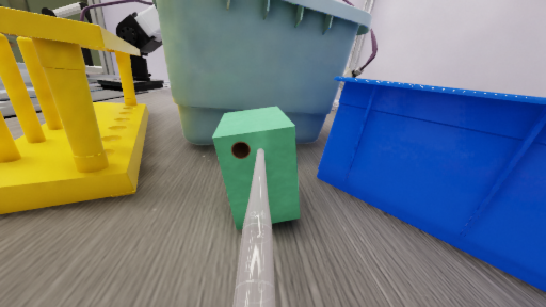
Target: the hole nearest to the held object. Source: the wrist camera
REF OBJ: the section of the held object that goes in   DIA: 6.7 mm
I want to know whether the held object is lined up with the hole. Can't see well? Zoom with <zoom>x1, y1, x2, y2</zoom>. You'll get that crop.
<zoom>220, 100, 330, 210</zoom>
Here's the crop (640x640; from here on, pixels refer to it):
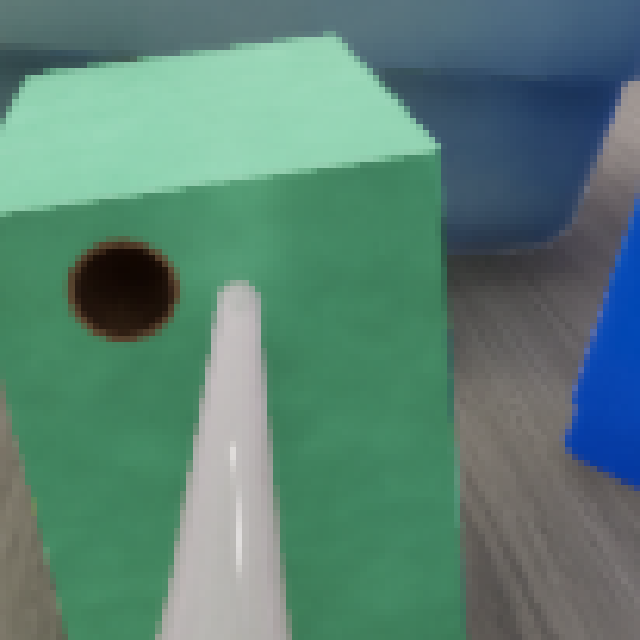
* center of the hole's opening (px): (123, 291)
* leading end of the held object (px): (238, 299)
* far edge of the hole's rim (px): (128, 335)
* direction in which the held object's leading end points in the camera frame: [-0.04, -0.46, 0.89]
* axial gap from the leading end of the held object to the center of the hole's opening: 0.9 mm
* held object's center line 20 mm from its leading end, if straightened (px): (264, 428)
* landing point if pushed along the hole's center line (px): (237, 294)

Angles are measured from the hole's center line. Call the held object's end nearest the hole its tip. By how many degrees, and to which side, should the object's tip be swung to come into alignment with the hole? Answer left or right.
6 degrees, left

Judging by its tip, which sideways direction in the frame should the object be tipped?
Left

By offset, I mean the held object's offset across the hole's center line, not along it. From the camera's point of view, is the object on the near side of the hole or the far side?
The far side.

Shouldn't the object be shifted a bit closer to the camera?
Yes

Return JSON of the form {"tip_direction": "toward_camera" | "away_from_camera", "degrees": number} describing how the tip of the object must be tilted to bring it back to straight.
{"tip_direction": "away_from_camera", "degrees": 3}

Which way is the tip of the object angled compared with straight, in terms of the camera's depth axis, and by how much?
Toward the camera, 3°
